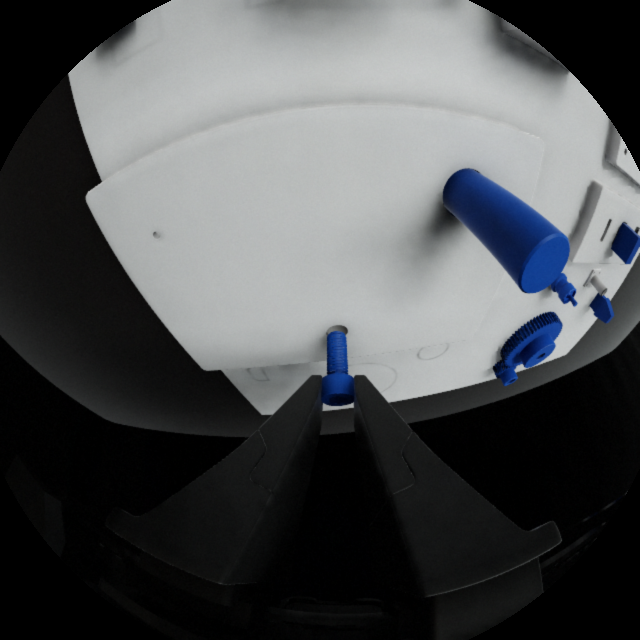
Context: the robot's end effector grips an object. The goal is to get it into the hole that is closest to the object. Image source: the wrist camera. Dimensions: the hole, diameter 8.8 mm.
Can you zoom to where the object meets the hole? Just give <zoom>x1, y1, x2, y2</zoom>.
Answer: <zoom>270, 290, 390, 410</zoom>
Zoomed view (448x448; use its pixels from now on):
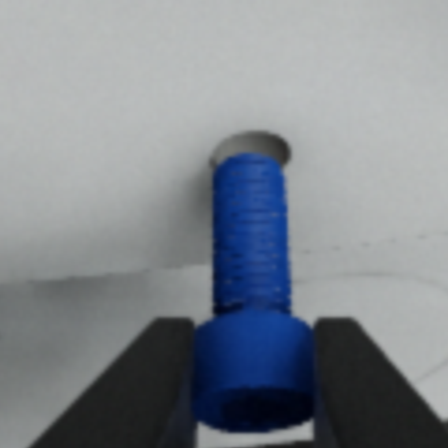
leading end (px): (248, 175)
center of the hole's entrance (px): (250, 157)
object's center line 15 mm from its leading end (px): (252, 292)
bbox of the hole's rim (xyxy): [211, 133, 289, 181]
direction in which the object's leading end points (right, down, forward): [0.02, -0.76, 0.65]
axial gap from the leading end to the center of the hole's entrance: 2.4 mm
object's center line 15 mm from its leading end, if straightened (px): (263, 291)
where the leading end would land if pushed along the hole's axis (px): (246, 158)
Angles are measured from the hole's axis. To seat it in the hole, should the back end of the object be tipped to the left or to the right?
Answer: right
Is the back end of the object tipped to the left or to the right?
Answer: left
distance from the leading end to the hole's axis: 0.5 mm
